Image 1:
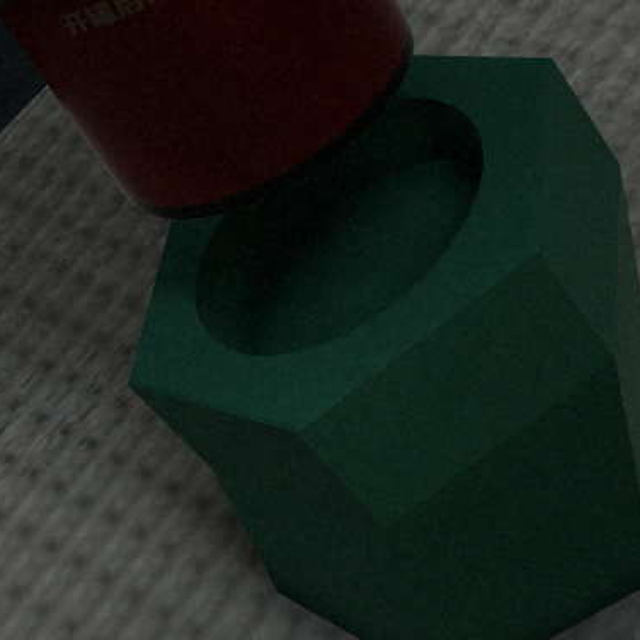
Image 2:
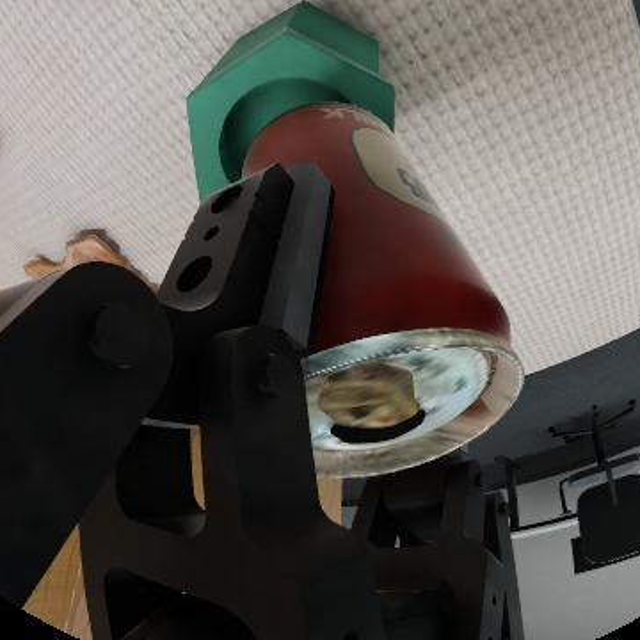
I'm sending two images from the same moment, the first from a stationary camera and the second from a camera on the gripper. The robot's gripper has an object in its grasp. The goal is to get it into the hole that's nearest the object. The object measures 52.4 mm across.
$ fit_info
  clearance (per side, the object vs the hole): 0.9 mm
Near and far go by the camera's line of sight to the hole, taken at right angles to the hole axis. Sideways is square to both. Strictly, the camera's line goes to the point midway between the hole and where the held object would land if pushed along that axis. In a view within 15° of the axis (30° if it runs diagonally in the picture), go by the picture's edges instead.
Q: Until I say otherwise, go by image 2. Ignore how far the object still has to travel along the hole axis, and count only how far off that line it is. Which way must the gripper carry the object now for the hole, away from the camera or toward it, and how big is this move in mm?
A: Toward the camera, 3.2 mm.
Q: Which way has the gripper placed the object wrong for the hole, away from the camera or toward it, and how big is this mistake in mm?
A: Away from the camera, 3.2 mm.
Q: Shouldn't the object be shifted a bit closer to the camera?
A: Yes
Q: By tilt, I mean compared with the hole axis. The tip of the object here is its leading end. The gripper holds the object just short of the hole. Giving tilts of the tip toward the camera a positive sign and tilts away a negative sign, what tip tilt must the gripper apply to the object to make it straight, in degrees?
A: -6.2°
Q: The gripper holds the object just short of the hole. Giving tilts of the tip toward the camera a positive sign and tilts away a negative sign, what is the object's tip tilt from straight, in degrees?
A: +6.2°
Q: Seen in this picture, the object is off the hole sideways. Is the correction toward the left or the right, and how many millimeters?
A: Toward the left, 9.1 mm
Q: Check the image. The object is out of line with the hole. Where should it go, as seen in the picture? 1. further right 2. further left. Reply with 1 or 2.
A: 2
